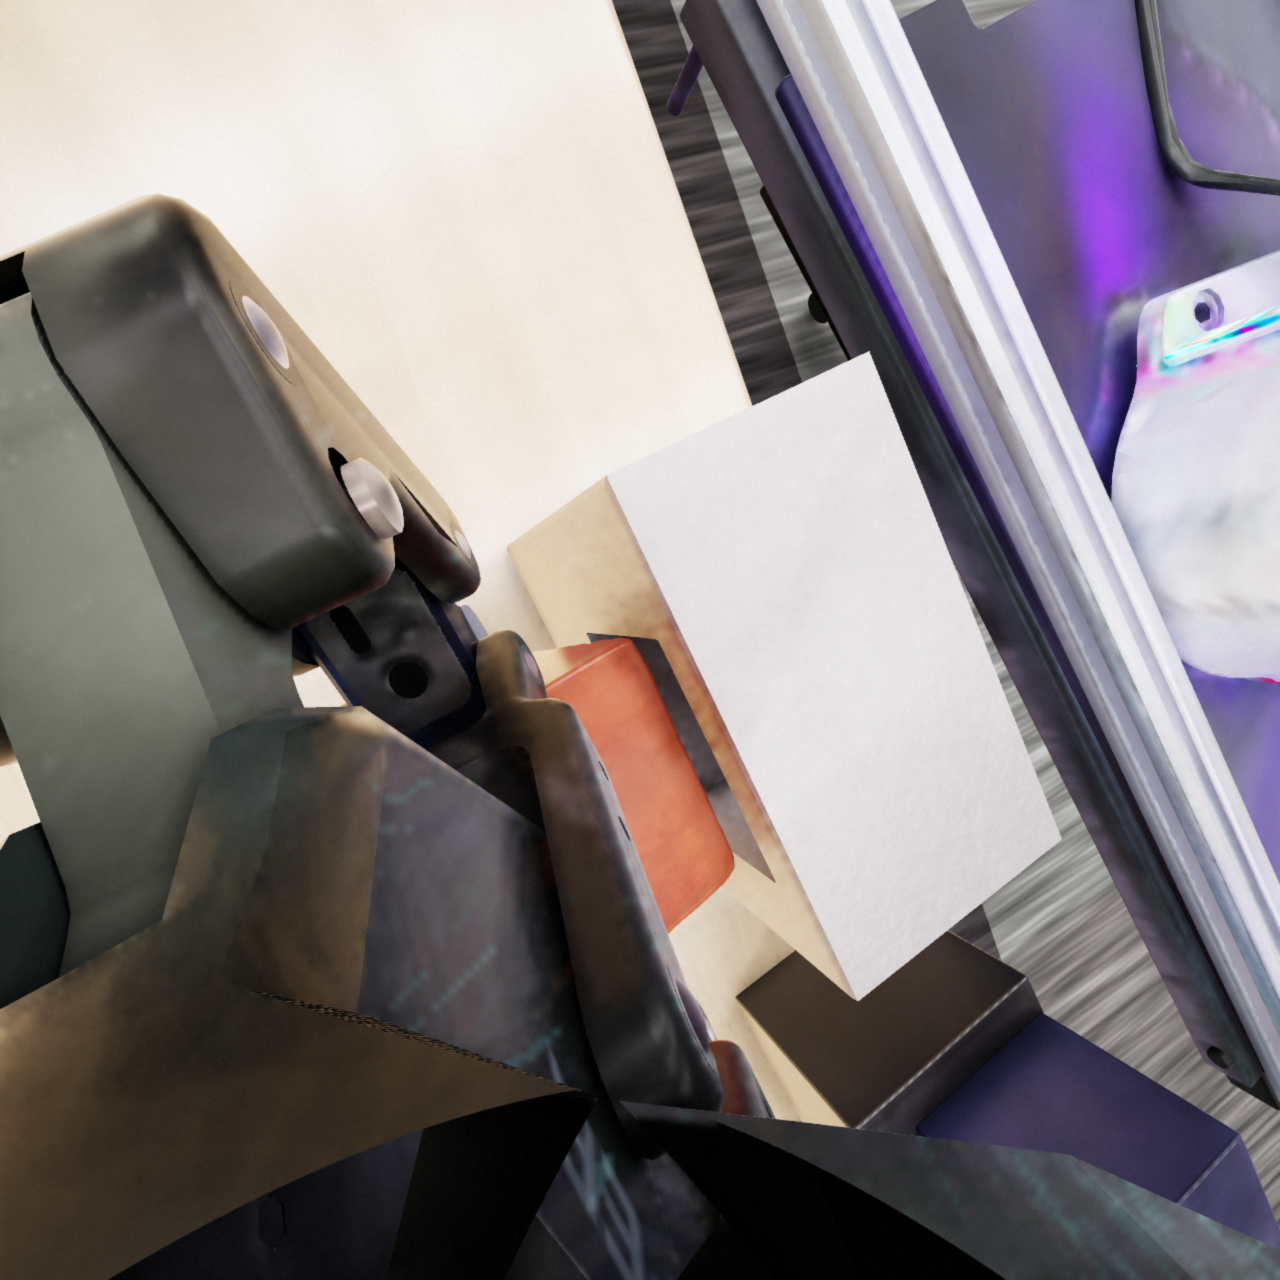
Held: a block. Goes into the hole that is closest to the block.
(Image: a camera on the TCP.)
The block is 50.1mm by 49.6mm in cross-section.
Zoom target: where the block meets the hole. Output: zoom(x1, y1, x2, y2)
zoom(370, 570, 870, 1070)
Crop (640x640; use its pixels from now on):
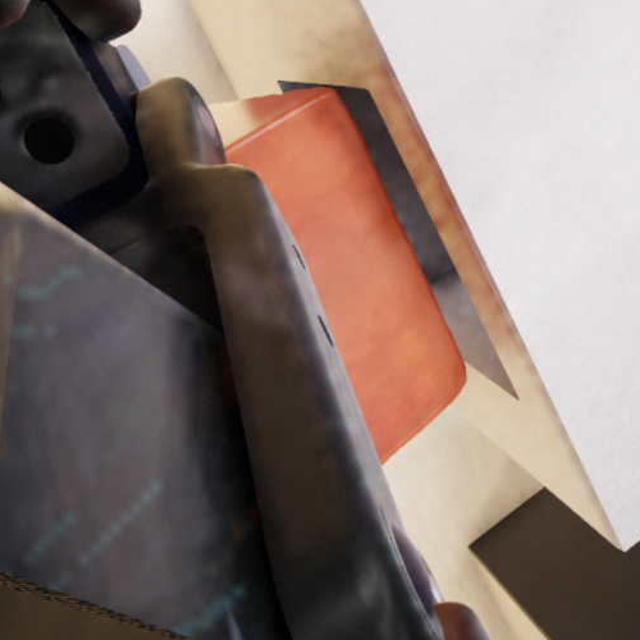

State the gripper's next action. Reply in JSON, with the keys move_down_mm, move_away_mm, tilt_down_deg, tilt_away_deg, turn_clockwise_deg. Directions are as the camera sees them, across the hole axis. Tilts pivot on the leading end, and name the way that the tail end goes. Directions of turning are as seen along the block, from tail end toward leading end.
{"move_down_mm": 3.9, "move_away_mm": -0.4, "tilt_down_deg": -3, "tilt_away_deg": 15, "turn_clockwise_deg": 0}
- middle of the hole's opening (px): (382, 220)
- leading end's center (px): (323, 228)
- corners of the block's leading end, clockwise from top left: (199, 105), (339, 80), (477, 382), (311, 334)
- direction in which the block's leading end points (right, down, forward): [0.74, -0.43, 0.51]
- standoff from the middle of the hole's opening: 9.4 mm
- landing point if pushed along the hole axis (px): (370, 200)
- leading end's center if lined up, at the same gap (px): (335, 248)
